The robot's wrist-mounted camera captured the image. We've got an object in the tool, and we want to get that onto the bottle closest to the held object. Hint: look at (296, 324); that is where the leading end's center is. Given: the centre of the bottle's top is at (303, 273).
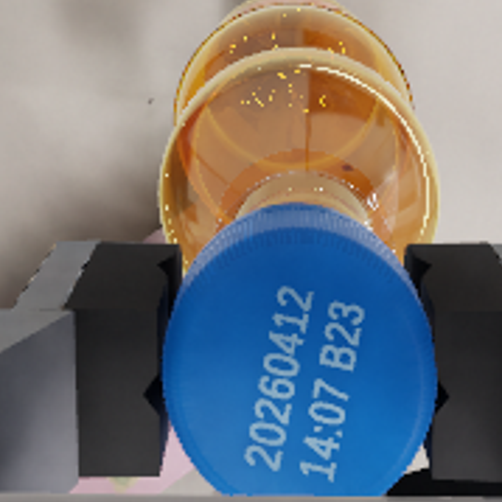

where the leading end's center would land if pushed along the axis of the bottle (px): (291, 206)
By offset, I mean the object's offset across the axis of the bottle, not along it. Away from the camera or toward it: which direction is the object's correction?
Away from the camera.
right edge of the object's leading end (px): (416, 319)
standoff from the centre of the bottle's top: 32.0 mm
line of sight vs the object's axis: 19 degrees
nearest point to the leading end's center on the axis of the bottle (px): (313, 415)
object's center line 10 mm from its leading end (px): (297, 360)
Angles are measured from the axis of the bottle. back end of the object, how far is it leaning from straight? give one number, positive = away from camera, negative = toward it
-13°
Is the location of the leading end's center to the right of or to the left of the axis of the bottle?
left
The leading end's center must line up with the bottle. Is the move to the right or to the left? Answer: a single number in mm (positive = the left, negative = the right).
-1.4
